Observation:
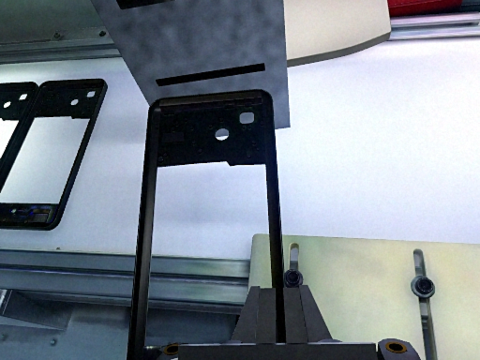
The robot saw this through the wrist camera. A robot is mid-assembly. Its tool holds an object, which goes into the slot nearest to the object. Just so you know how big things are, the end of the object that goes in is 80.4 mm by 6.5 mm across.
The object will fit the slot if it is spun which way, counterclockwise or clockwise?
counterclockwise
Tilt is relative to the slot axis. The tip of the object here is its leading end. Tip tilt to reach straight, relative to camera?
7.6° away from the camera.
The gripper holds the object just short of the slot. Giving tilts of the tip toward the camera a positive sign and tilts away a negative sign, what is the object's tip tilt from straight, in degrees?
+7.6°
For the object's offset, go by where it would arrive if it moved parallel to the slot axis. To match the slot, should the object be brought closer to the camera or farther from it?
Farther
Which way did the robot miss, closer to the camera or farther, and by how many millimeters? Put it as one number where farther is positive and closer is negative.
-15.6 mm
